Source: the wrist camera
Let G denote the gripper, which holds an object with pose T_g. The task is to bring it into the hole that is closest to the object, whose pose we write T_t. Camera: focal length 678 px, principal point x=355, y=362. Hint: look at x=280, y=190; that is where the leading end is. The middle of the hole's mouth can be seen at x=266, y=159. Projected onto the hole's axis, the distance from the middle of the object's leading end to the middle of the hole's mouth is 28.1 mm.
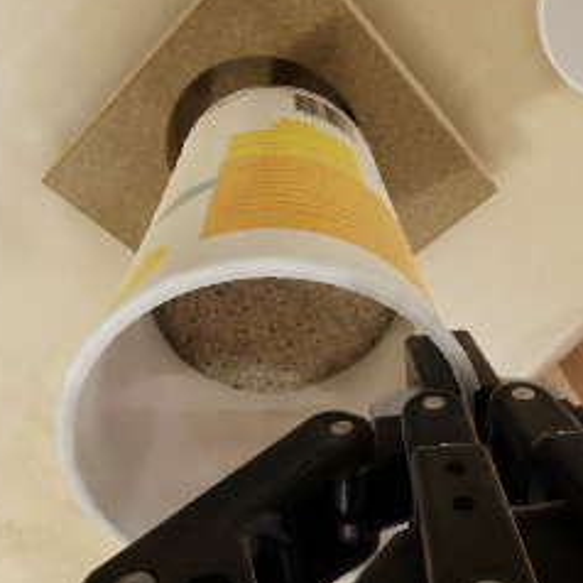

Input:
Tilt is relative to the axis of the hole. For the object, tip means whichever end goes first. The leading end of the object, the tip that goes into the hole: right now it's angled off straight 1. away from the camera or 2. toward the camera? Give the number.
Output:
1
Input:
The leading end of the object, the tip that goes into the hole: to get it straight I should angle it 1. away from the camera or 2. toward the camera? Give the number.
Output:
2
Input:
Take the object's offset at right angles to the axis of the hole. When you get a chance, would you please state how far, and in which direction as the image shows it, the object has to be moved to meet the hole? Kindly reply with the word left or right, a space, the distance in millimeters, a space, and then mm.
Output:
left 5.9 mm
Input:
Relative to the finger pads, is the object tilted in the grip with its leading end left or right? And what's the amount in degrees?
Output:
0°
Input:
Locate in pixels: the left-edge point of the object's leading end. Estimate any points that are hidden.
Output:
x=177, y=185
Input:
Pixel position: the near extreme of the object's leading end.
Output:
x=282, y=83
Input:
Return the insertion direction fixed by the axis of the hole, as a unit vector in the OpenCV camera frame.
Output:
[-0.09, -0.64, 0.76]
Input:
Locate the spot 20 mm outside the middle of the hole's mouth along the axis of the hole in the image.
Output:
x=266, y=178
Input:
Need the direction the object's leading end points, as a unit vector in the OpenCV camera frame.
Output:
[-0.09, -0.53, 0.84]
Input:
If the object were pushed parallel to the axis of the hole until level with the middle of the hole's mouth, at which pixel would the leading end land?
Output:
x=280, y=162
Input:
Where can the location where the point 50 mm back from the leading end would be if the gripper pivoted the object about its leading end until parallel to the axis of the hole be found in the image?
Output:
x=280, y=251
